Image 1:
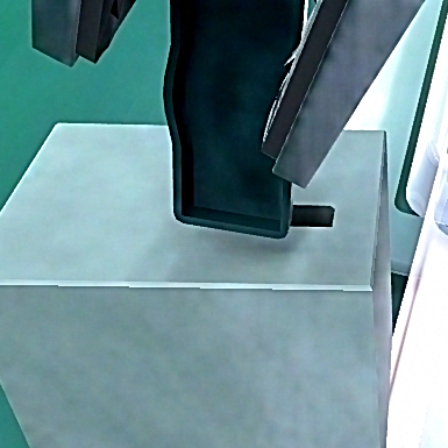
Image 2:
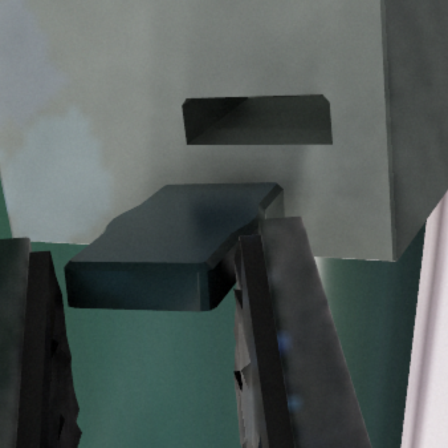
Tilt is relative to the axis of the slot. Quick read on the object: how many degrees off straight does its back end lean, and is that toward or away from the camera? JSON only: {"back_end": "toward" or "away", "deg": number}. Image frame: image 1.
{"back_end": "away", "deg": 4}

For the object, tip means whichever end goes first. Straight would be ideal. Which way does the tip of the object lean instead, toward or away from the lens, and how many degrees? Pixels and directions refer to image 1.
Toward the lens, 4°

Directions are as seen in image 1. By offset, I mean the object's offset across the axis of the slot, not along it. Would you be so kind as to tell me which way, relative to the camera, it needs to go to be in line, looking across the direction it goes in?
Away from the camera

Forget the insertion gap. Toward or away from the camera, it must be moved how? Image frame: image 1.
Away from the camera

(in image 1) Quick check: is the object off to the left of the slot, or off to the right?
It's off to the left.

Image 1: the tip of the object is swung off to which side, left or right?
left

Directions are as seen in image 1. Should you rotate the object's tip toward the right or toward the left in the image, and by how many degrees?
Toward the right, 10°
